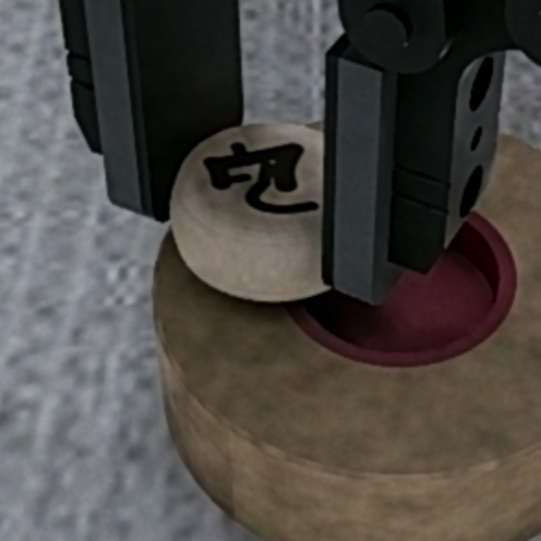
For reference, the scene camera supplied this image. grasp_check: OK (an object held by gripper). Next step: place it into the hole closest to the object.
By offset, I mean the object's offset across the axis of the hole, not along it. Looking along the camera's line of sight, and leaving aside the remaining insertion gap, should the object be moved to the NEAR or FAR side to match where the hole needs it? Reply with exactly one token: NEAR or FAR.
NEAR

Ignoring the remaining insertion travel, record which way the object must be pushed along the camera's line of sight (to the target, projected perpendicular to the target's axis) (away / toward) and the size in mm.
Toward, 1 mm

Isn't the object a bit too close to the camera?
No

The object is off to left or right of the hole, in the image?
Left

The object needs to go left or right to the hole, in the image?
Right

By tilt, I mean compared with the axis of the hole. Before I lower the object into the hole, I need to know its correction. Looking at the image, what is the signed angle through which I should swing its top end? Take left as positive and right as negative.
3°

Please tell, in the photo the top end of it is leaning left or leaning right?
right

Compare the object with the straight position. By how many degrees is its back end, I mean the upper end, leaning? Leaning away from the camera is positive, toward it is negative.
+7°

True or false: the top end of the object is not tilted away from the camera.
False

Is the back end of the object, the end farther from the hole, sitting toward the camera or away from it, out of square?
Away from it
